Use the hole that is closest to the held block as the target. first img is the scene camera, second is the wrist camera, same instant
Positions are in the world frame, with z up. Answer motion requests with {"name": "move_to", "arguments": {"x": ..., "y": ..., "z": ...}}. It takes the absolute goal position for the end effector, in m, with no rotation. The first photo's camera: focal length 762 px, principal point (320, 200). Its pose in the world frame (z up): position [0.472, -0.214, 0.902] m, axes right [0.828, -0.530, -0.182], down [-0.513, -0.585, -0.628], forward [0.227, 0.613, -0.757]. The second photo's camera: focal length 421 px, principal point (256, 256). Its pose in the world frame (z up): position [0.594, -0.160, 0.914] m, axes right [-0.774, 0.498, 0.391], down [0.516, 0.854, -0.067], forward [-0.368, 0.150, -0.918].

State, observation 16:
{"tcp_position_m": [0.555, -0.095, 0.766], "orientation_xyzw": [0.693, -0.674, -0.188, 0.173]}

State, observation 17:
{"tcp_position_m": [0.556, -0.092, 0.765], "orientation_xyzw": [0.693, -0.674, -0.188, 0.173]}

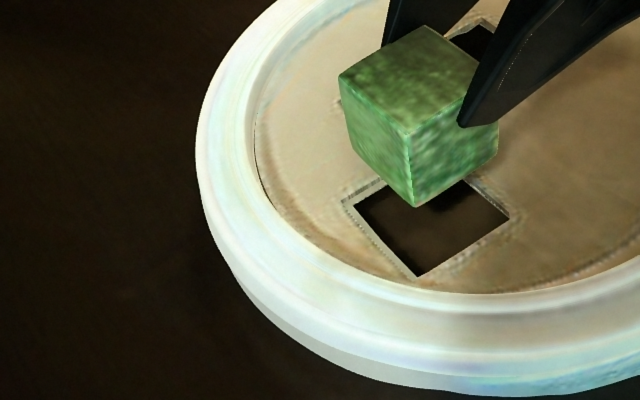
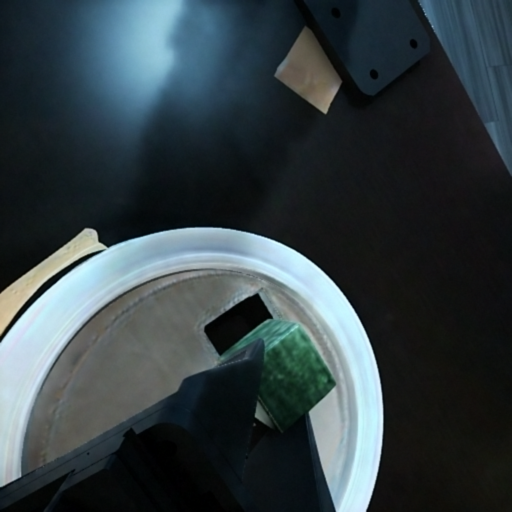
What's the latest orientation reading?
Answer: [0.693, -0.674, -0.188, 0.173]
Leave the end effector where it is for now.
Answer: {"name": "move_to", "arguments": {"x": 0.556, "y": -0.092, "z": 0.765}}
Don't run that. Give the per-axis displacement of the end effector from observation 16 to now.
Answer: [0.001, 0.003, -0.001]
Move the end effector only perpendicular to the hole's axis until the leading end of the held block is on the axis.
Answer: {"name": "move_to", "arguments": {"x": 0.549, "y": -0.099, "z": 0.765}}
